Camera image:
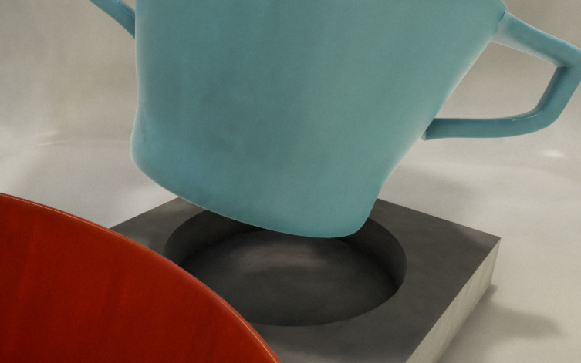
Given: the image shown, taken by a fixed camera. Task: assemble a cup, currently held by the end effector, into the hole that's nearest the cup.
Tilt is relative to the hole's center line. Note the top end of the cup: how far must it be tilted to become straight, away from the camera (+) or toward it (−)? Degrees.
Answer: -11°
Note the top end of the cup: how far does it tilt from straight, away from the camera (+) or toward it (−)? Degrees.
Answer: 11°
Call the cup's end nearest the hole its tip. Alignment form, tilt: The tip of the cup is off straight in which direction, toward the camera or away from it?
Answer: The tip is off straight by 11° toward the camera.
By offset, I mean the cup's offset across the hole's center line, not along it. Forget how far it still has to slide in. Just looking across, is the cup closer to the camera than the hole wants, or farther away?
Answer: closer
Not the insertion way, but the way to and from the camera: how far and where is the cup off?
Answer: 1.7 mm too close to the camera
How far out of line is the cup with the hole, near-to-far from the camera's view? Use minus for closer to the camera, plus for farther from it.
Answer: -1.7 mm
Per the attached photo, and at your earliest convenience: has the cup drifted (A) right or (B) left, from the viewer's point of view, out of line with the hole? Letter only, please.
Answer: B
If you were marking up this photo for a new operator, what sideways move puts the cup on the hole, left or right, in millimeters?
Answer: Right, 12.0 mm
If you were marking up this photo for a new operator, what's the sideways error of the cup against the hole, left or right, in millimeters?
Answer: Left, 12.0 mm
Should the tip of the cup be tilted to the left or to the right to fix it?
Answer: The tip should be tilted to the right.
